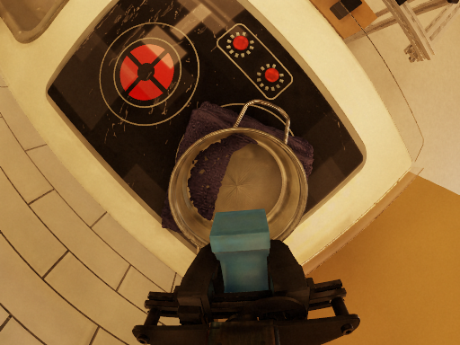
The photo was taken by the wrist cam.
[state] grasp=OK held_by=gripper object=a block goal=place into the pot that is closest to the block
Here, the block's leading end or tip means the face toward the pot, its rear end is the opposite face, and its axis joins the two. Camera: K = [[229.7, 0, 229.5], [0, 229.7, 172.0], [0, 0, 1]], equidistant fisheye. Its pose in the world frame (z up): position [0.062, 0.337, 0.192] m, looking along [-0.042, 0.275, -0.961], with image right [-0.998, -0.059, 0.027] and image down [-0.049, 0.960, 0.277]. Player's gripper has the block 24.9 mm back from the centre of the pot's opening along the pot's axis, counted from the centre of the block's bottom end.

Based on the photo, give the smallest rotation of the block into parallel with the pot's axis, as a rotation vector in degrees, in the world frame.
[0, -5, 0]
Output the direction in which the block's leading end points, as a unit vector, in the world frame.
[-0.08, 0.01, -1.00]
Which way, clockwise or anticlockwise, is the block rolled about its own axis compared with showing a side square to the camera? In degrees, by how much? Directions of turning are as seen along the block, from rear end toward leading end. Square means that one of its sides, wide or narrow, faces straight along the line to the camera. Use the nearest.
4° anticlockwise
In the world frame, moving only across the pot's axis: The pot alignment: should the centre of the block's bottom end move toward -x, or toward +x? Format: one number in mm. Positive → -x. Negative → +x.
-3
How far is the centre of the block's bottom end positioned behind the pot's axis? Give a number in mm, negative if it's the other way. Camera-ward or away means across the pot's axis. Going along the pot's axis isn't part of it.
27
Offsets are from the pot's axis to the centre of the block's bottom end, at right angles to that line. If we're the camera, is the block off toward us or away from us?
away from us
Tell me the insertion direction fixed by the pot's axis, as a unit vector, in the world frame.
[0.00, 0.00, -1.00]
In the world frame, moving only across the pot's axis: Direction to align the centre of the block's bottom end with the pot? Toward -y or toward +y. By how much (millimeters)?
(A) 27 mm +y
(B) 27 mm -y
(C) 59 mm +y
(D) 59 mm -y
B
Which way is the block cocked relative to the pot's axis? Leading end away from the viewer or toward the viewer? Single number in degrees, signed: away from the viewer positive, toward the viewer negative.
1
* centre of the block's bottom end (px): (244, 253)
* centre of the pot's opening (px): (239, 200)
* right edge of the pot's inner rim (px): (305, 189)
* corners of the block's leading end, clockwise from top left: (215, 211), (264, 208), (267, 286), (227, 288)
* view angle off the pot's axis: 23°
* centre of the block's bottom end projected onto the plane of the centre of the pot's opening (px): (241, 233)
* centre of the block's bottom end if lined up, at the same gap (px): (242, 216)
